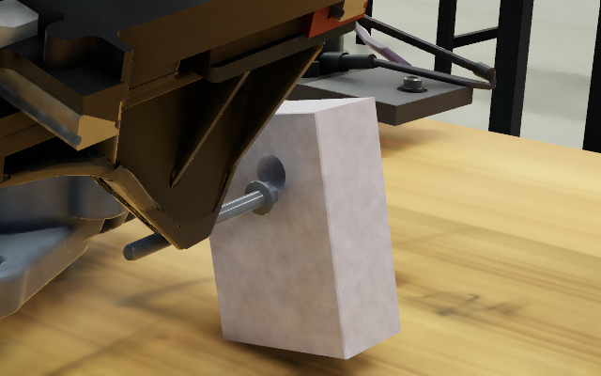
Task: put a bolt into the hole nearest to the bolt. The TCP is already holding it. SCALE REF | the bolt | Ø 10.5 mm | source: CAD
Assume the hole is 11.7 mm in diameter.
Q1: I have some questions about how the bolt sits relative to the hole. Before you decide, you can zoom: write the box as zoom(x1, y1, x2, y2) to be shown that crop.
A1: zoom(190, 140, 320, 270)
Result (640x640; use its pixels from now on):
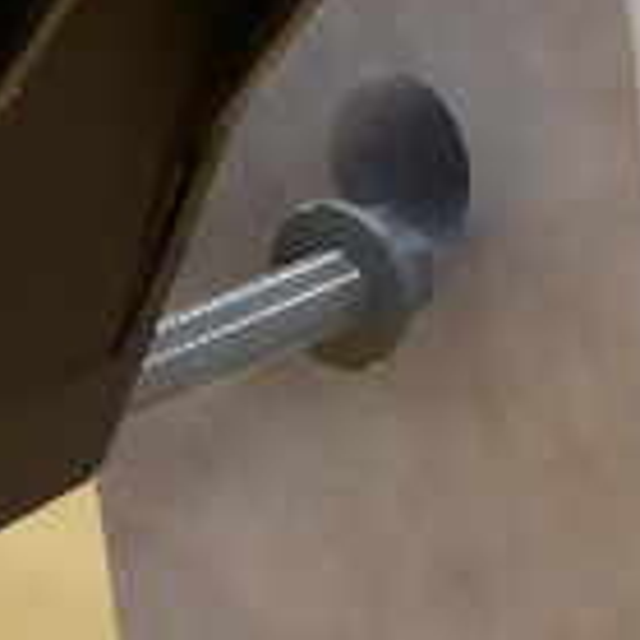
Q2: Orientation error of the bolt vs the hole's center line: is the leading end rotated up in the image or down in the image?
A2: Up
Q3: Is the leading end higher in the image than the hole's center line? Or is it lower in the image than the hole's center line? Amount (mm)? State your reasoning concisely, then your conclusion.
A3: Leading end at (396, 262), hole at (399, 164)
Gap along the axis ≈ 2.9 mm
Pushed straight in, it lands at (428, 252)
Its miss has a component of 93.0 px down in the image
Scale that way ≈ 16.31 px/mm
Offset = 93.0 / 16.31 = 5.7 mm
Answer: Lower, 5.7 mm
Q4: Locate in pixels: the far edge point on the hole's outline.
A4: (335, 184)
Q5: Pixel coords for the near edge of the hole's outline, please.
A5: (464, 143)
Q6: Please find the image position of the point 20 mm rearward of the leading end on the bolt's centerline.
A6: (186, 352)
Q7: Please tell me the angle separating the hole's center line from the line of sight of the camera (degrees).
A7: 45°
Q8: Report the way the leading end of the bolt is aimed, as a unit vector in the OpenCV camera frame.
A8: [0.60, -0.26, 0.76]
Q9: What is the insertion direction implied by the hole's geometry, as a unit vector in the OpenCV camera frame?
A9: [0.66, -0.21, 0.72]
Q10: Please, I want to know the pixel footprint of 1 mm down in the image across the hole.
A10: 16.3
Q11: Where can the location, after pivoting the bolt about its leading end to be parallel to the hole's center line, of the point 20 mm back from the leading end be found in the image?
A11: (166, 335)
